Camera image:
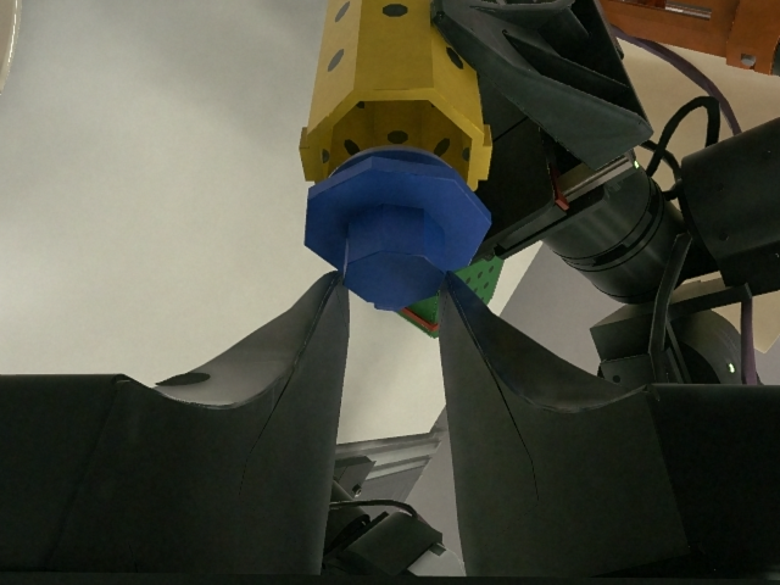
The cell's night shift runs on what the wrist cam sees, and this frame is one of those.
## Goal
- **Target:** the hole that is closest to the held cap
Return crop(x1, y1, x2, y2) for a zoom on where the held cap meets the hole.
crop(170, 30, 510, 370)
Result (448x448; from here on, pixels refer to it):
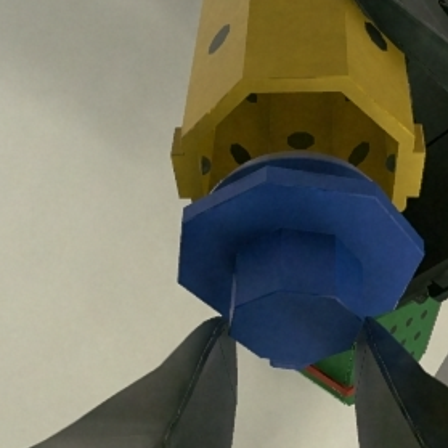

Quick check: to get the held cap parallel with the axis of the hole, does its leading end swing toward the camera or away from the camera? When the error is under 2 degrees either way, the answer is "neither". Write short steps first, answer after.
If it were straight, the held cap would be seen about 44° from end-on
It's seen about 48° from end-on
Its rear end leans 48 - 44 = 4° away from the camera, so its leading end points toward the camera
=> Away

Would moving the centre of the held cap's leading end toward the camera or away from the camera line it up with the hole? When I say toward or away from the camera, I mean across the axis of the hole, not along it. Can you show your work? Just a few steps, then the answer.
Leading end at (297, 212), hole at (297, 177)
Gap along the axis ≈ 5.0 mm
Pushed straight in, it lands at (297, 195)
Its miss has a component of 18.4 px away from the camera
Scale that way ≈ 3.66 px/mm
Offset = 18.4 / 3.66 = 5.0 mm
=> Toward
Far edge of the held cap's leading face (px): (296, 265)
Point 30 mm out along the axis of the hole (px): (295, 288)
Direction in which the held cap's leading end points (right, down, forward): [0.02, -0.86, 0.52]
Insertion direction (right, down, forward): [0.02, -0.81, 0.58]
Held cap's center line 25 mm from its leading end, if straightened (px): (296, 306)
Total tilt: 5 degrees
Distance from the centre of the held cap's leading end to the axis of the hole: 5.0 mm
